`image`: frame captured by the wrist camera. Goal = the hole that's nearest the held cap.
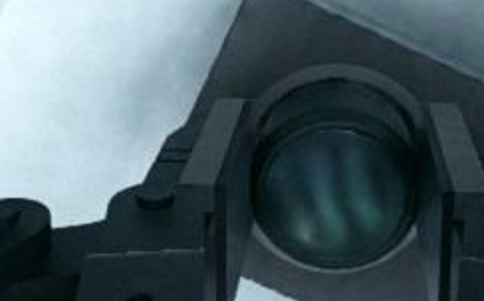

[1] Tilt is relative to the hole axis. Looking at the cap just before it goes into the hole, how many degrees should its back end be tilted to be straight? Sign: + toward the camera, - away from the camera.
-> +7°
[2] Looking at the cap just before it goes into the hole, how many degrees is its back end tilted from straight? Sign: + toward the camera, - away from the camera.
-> -7°
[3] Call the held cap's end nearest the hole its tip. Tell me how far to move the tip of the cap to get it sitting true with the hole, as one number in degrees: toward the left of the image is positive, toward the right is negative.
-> 6°
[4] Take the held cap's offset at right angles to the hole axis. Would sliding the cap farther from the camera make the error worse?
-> No
